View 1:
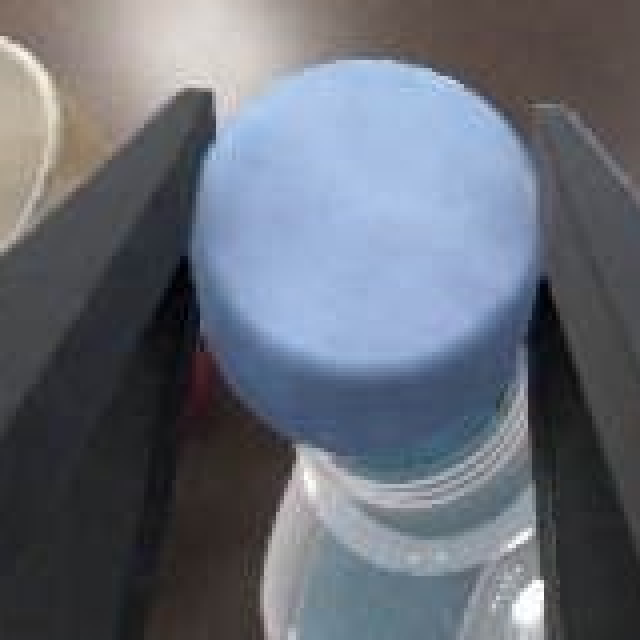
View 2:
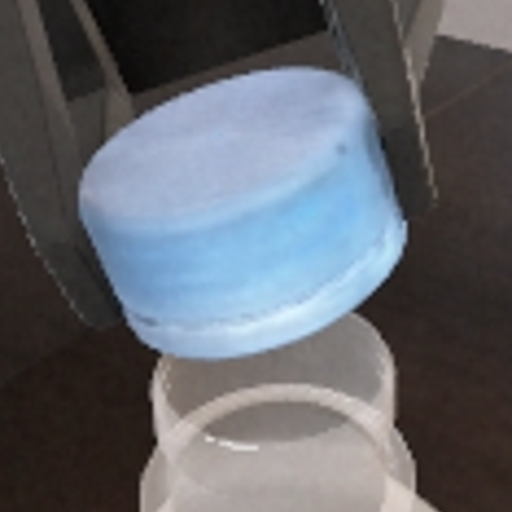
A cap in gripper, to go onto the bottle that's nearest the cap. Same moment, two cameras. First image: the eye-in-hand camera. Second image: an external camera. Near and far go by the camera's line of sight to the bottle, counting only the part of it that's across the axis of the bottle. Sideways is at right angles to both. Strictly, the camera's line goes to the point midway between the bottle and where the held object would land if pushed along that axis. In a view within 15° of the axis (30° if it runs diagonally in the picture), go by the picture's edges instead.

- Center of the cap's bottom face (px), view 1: (366, 285)
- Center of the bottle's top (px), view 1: (399, 342)
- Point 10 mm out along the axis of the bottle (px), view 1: (374, 295)
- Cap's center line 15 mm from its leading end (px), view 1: (367, 205)
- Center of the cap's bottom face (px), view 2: (268, 261)
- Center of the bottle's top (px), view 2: (274, 366)
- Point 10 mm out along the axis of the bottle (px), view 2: (271, 290)
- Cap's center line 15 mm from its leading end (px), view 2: (221, 139)
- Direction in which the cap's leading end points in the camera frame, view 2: [0.26, 0.86, 0.43]
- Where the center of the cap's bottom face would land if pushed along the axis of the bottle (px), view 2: (272, 362)
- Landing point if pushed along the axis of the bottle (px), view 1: (399, 348)
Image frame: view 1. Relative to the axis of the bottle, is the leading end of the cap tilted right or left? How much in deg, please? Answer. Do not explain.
Left, 13°
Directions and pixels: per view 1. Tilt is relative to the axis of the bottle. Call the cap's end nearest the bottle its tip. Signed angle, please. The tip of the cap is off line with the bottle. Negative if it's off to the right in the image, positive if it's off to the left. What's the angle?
13°
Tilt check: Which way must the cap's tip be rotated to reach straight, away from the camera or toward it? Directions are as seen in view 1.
The tip must be rotated 9° toward the camera.
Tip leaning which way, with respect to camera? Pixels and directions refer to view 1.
Away from the camera.
